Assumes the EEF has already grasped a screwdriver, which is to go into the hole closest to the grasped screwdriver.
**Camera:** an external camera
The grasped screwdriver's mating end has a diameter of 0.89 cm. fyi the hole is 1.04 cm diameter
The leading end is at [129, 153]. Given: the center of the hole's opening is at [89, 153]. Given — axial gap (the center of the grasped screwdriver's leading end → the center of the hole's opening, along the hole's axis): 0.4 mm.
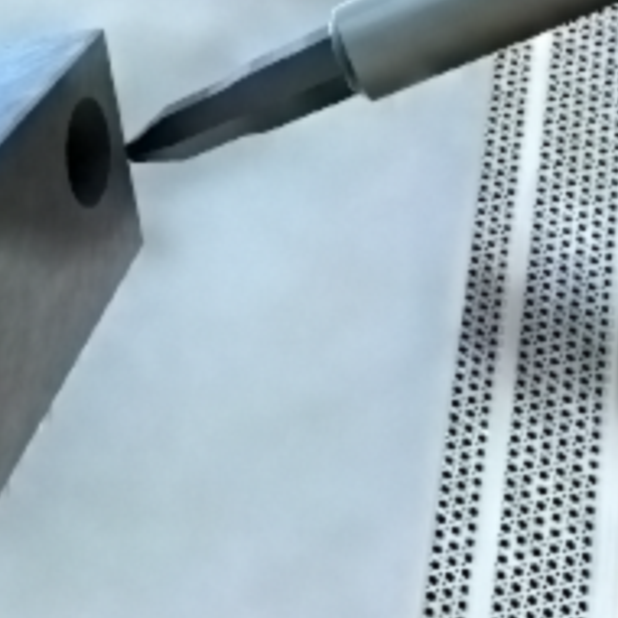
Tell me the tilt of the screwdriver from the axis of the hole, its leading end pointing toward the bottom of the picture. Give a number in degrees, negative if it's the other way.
20
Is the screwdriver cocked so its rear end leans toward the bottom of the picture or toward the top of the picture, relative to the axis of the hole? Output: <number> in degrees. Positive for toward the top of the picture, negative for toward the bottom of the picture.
20
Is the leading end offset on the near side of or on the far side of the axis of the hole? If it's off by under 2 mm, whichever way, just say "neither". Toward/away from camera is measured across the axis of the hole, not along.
far side
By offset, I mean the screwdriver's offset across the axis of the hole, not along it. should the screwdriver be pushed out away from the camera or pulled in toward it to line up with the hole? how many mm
pulled in toward the camera, 9.4 mm
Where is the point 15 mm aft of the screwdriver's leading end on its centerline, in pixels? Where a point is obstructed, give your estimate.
[276, 88]
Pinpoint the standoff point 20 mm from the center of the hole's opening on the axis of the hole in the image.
[324, 141]
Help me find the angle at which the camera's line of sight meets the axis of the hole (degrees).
67
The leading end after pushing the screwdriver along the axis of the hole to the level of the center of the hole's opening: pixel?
[125, 153]
